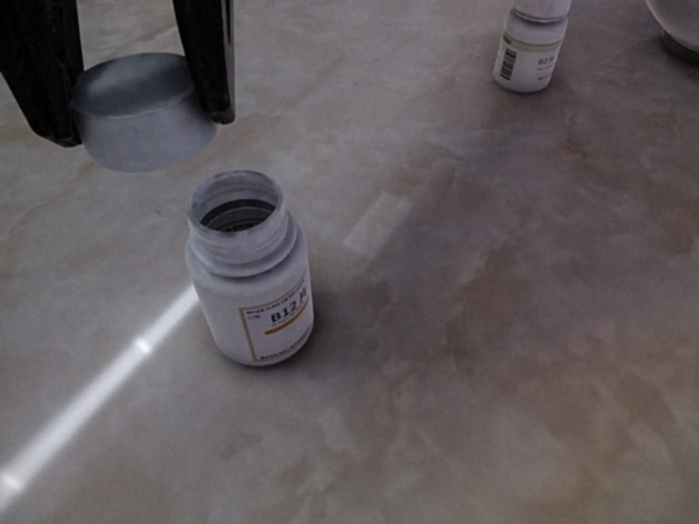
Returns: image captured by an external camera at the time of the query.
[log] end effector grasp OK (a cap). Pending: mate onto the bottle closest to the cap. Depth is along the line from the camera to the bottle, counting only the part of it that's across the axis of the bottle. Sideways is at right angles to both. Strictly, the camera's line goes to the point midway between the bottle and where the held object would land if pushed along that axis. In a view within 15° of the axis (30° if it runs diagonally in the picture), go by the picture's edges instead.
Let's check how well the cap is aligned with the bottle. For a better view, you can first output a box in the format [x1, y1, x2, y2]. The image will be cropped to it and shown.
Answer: [0, 0, 370, 370]
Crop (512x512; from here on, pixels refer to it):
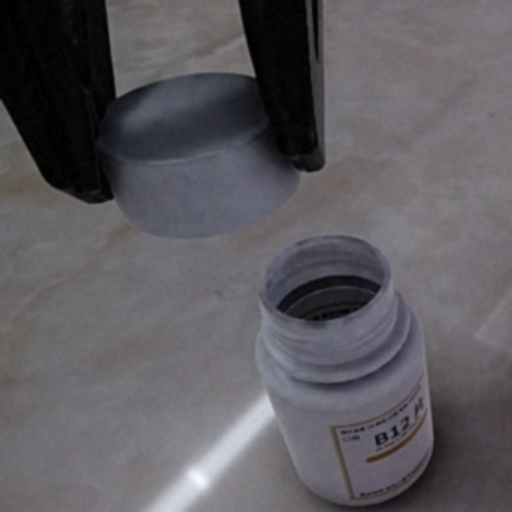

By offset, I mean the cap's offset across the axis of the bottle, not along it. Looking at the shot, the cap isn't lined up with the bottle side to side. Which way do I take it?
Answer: Right

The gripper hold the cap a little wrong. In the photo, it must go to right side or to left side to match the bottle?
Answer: Right side

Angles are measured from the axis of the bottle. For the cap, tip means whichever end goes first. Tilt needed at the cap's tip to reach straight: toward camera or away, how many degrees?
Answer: Away, 4°

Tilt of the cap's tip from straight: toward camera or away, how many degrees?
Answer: Toward, 4°

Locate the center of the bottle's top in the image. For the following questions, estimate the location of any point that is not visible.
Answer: x=324, y=277

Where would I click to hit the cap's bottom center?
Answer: x=212, y=186

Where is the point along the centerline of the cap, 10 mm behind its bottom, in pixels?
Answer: x=192, y=129

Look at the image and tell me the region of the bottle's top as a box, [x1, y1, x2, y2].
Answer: [258, 234, 390, 325]

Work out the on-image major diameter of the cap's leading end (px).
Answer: 185

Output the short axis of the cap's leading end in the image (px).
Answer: 92

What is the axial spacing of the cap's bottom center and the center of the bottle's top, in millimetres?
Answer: 20.7

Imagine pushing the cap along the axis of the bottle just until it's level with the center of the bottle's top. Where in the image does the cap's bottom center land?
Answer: x=245, y=279
